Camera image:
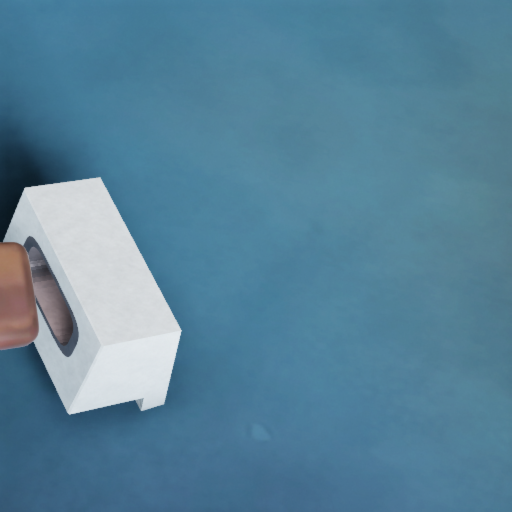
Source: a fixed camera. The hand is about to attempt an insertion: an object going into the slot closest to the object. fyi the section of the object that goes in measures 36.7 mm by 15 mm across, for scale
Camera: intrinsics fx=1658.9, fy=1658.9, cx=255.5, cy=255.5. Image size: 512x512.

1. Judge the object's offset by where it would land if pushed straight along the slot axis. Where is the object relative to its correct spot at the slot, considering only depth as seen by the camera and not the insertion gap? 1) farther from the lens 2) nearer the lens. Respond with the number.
2

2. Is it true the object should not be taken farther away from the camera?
No

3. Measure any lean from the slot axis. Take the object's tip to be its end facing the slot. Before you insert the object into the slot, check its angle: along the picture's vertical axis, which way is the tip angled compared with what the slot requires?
Down

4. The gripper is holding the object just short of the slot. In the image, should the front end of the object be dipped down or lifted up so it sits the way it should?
up

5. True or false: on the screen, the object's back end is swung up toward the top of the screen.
True

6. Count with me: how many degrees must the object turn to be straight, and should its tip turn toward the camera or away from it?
8.4 degrees, away from the camera.

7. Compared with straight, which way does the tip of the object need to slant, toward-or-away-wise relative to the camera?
Away from the camera

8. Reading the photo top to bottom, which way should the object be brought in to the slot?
Toward the bottom
